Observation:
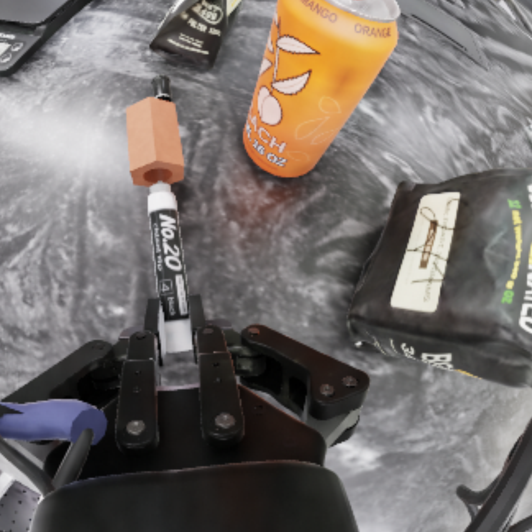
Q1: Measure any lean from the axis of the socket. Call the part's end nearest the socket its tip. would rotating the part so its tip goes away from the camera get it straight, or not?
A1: yes

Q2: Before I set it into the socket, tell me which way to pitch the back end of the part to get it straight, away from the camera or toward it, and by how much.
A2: Toward the camera by 4°
